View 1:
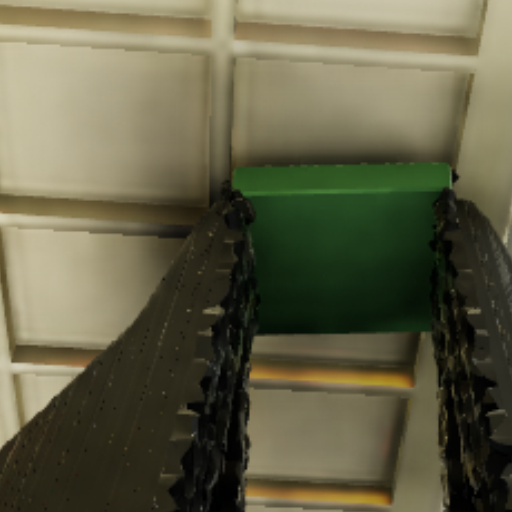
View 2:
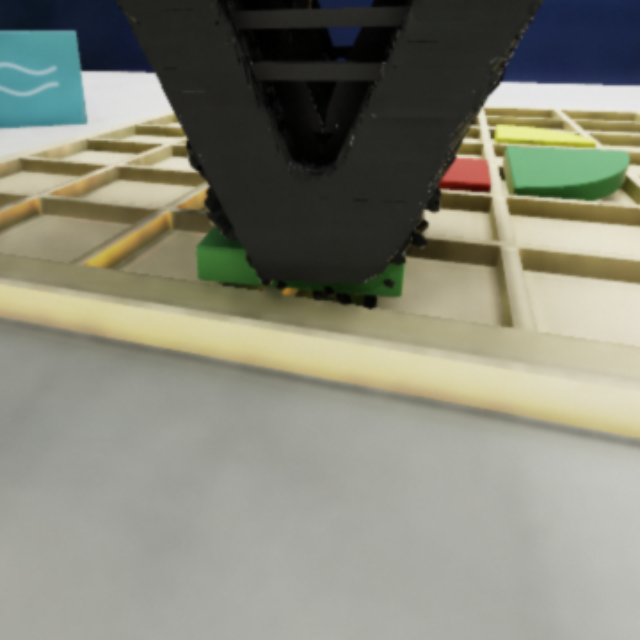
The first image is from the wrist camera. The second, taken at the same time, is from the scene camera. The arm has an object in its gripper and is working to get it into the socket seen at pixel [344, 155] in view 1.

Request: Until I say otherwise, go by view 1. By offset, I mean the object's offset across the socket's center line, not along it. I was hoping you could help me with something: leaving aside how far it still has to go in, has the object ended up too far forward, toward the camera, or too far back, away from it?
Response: back
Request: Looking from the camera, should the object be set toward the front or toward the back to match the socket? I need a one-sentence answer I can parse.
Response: It should be set toward the front.
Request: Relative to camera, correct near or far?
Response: Near
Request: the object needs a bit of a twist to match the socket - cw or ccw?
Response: cw
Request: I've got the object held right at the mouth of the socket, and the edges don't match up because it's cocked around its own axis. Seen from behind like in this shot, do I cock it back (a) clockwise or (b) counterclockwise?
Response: a
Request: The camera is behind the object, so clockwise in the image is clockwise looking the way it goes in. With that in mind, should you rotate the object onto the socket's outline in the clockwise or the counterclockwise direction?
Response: Rotate it in the clockwise direction.
